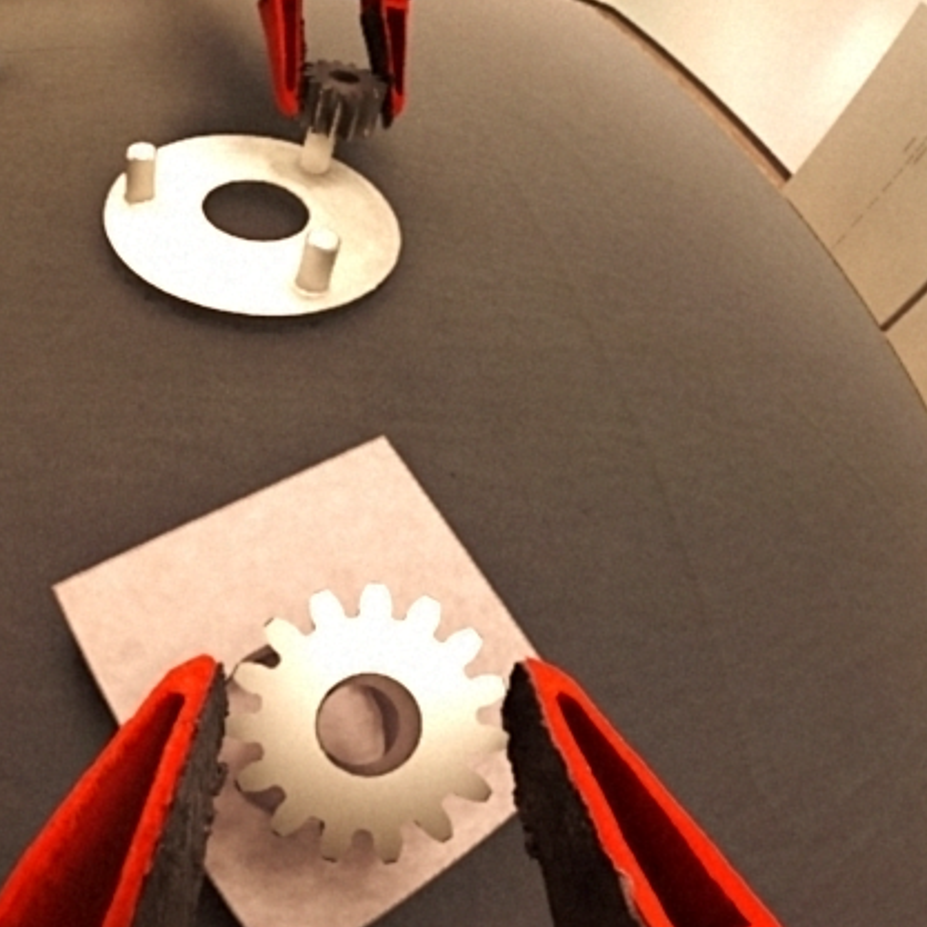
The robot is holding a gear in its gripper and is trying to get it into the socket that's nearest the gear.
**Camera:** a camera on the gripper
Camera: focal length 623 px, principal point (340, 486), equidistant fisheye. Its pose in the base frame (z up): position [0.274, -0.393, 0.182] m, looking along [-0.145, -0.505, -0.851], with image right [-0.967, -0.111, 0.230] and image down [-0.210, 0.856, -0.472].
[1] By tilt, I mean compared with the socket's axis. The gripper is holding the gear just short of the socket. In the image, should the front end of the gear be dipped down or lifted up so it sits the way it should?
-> down
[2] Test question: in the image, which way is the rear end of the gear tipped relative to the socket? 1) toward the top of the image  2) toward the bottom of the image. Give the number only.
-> 2
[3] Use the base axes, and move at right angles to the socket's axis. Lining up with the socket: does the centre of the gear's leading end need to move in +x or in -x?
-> +x
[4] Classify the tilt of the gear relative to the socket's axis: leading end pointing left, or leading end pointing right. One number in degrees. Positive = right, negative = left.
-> 11
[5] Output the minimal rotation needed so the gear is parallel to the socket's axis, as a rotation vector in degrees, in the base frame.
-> [8, -11, 0]
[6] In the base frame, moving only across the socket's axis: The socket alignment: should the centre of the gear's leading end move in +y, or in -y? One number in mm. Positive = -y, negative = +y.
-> 2.7
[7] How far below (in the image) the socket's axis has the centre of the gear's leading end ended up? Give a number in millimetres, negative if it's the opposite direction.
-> 3.0
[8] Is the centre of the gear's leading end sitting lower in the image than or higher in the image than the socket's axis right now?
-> lower
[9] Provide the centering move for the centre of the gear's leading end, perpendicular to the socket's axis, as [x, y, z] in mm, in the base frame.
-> [3.2, -2.7, 0.0]
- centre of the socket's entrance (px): (310, 727)
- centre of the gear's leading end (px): (358, 724)
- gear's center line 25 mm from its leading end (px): (369, 724)
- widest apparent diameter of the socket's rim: 192 px
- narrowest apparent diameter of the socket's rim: 184 px
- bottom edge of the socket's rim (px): (309, 823)
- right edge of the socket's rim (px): (403, 729)
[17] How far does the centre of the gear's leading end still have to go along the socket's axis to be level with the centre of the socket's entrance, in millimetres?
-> Hard to tell from nearly end-on: roughly 30 to 46 mm. A side view would settle it.
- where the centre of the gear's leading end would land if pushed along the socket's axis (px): (322, 740)
